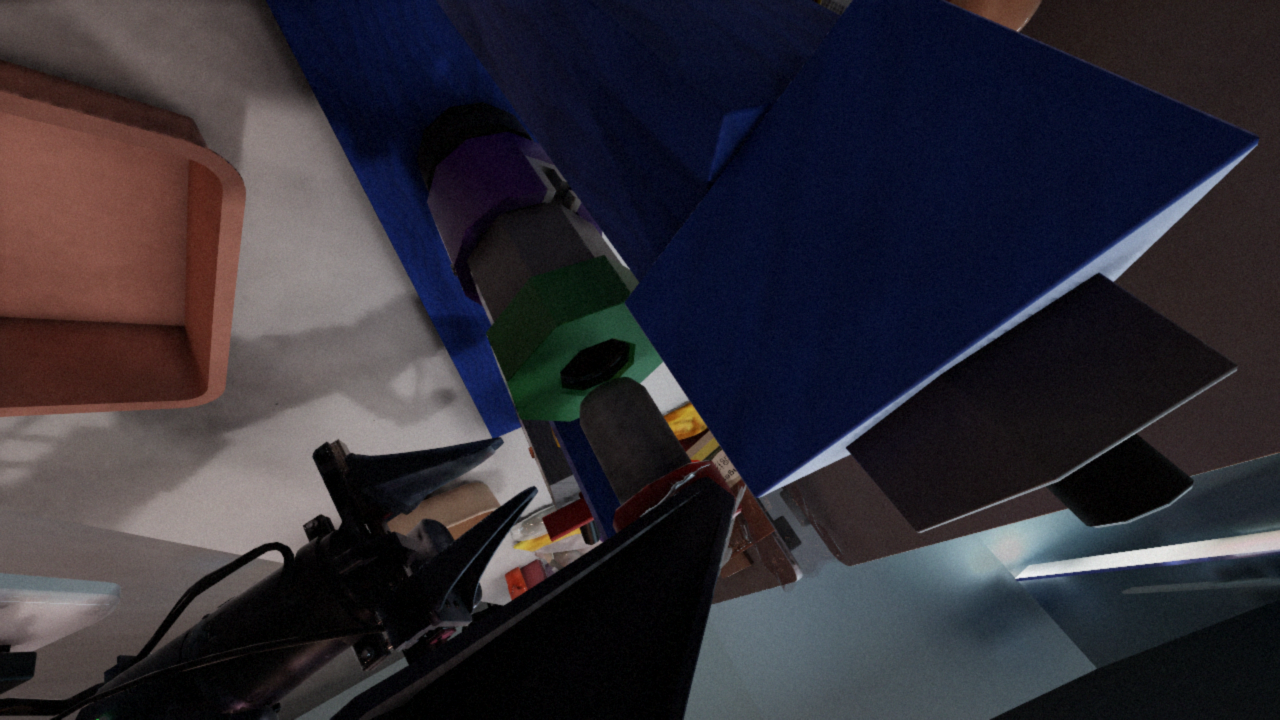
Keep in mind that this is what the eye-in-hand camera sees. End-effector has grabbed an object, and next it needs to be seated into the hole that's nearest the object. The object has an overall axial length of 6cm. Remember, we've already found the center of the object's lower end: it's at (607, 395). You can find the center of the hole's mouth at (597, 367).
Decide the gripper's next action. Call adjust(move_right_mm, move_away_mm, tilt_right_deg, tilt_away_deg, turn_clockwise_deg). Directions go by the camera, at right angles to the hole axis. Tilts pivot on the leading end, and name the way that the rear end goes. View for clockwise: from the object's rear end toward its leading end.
adjust(1.9, 2.4, 0, -1, 0)
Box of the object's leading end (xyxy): [577, 375, 635, 415]
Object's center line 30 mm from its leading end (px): (650, 472)
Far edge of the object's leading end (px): (613, 406)
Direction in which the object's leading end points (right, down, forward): [-0.48, -0.75, 0.45]
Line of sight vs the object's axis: 65°
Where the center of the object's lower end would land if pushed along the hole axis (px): (591, 367)
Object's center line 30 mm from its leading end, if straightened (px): (650, 472)
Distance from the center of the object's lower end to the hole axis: 3 mm
